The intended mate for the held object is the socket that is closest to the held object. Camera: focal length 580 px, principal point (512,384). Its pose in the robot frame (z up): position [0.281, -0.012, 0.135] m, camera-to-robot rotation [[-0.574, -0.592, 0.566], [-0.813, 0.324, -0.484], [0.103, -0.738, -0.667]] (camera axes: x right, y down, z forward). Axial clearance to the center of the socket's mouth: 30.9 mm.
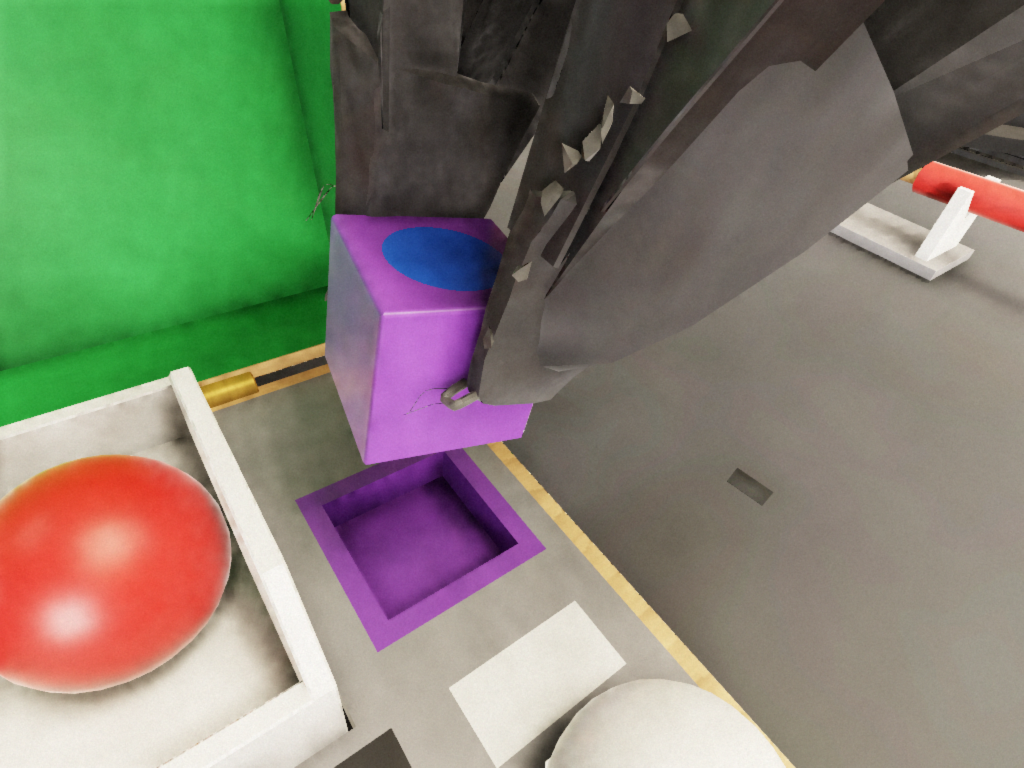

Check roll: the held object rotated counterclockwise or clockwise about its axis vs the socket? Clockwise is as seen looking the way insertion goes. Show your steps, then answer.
Across its lower end, its midline runs from (341,407) to (491,388)
Matched to the socket, that would run from (346,416) to (485,380)
So it's rolled about 10° clockwise
So: Clockwise
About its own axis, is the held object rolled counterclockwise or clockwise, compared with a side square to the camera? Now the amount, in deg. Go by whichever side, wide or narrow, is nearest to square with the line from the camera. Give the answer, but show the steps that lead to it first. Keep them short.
Across its lower end, its midline runs from (341,407) to (491,388)
Square to the camera, that would run from (341,383) to (498,410)
So it's rolled about 26° counterclockwise
So: Counterclockwise, 26°
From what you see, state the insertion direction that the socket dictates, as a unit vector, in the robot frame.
[0.00, 0.00, -1.00]
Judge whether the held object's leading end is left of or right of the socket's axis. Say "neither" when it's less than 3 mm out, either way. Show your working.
Lower end at (421,397), socket at (419,524)
Gap along the axis ≈ 30.9 mm
Pushed straight in, it lands at (421,524)
Its miss has a component of 1.7 px right
Scale that way ≈ 5.77 px/mm
Offset = 1.7 / 5.77 = 0.3 mm
So: neither
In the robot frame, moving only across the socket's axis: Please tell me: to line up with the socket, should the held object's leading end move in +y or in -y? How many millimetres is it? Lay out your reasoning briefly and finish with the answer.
Move right ≈ -0.3 mm, along [-0.48, -0.88, 0.00]
Move away from the camera ≈ 0.0 mm, along [0.88, -0.48, 0.00]
y: -0.3 × -0.88 + 0.0 × -0.48 = 0.3 mm
So: +y, 0.3 mm
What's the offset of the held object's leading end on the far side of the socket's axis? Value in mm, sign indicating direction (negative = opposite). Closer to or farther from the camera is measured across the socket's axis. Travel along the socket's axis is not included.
0.0
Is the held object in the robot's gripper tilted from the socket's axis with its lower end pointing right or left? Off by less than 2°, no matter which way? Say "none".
Left
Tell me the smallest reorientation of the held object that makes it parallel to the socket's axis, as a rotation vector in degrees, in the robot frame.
[-8, 1, 0]
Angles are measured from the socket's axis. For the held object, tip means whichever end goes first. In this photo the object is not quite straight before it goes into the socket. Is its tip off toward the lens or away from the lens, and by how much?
Toward the lens, 3°
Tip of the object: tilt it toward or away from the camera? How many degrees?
Away, 3°
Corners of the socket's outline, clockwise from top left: (322,503), (444,450), (519,545), (387,621)
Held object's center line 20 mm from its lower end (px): (444,271)
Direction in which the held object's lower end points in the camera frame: [-0.23, 0.76, 0.60]
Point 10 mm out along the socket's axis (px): (419,489)
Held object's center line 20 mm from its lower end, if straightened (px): (421,273)
